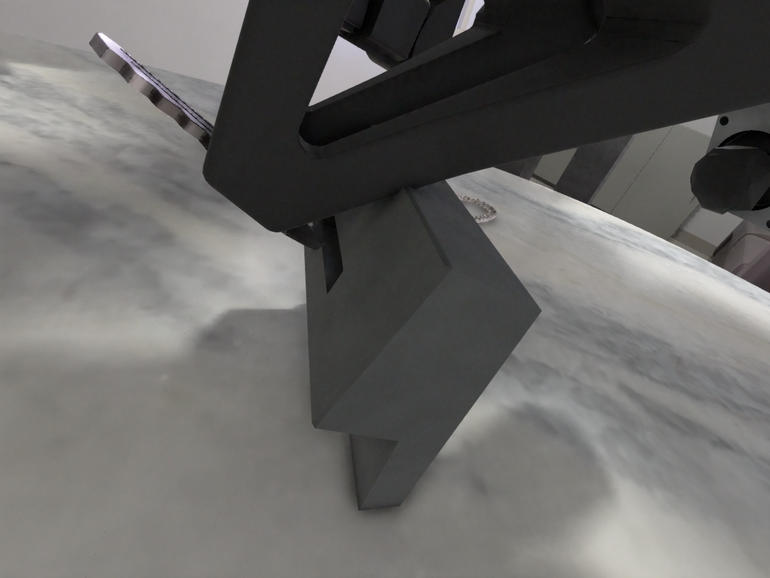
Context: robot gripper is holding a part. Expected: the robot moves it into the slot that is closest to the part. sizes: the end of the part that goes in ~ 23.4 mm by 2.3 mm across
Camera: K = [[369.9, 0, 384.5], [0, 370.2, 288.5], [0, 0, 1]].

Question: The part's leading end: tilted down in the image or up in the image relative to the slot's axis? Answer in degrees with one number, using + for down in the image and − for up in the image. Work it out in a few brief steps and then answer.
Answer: Leading end at (321, 231)
30 mm back along its center line: (194, 121)
If it were straight, that would be at (169, 164)
The difference has a component of 48.3 px up in the image
At about 5.78 px/mm, that's 48.3 / 5.78 = 8.4 mm
Its rear end leans asin(8.4 / 30) = 16° that way, so its leading end points down in the image
So: 16
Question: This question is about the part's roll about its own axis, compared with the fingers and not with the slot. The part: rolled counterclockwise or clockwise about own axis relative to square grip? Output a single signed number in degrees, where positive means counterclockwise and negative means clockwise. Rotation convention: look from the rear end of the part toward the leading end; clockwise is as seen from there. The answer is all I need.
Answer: -2
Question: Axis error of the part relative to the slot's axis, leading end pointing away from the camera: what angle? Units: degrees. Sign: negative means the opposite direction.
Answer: 7
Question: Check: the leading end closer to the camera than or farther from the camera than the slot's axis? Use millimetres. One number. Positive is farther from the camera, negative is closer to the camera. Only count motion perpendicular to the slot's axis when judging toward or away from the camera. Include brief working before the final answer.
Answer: Leading end at (321, 231), slot at (329, 242)
Gap along the axis ≈ 1.8 mm
Pushed straight in, it lands at (328, 234)
Its miss has a component of 4.0 px farther from the camera
Scale that way ≈ 1.43 px/mm
Offset = 4.0 / 1.43 = 2.8 mm
So: 2.8
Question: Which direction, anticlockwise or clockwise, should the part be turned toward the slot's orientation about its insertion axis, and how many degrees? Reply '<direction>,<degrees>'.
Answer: clockwise,2
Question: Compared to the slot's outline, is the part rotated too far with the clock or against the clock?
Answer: against
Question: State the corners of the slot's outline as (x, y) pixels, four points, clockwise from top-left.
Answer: (331, 200), (343, 269), (327, 294), (319, 221)
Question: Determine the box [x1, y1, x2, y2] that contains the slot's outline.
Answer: [319, 200, 343, 294]
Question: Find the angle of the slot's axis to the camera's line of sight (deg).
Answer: 72 deg
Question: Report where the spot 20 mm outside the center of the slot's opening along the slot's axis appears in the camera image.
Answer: (234, 201)
